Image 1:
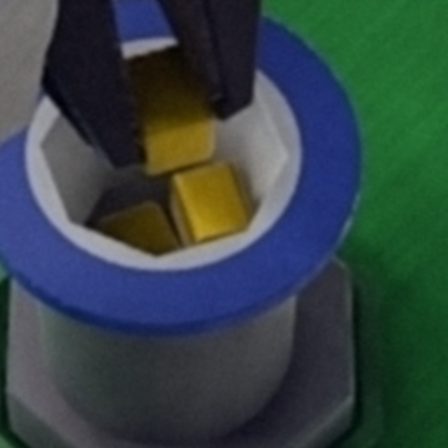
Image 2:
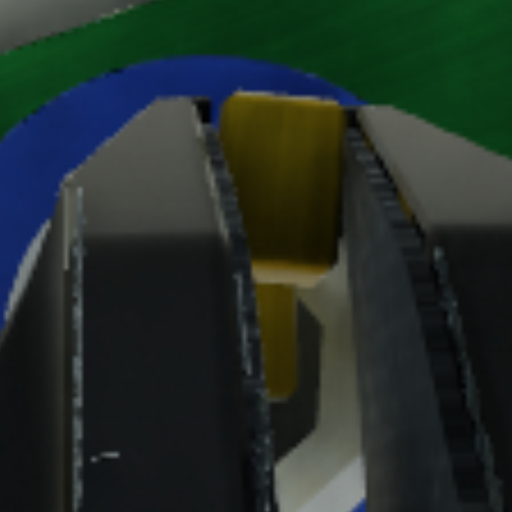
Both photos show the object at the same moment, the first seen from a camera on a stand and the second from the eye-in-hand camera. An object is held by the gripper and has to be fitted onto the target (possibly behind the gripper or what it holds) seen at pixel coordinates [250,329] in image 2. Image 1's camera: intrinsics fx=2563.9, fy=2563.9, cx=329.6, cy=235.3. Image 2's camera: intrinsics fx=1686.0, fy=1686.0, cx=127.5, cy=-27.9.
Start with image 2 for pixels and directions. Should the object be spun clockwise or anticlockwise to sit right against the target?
anticlockwise
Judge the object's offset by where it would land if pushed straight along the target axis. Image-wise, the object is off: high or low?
High
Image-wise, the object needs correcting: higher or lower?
Lower
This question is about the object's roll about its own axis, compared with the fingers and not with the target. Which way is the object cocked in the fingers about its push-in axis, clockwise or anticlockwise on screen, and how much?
clockwise, 7°
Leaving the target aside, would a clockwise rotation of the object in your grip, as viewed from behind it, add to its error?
Yes
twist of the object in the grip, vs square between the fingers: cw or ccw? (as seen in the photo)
cw
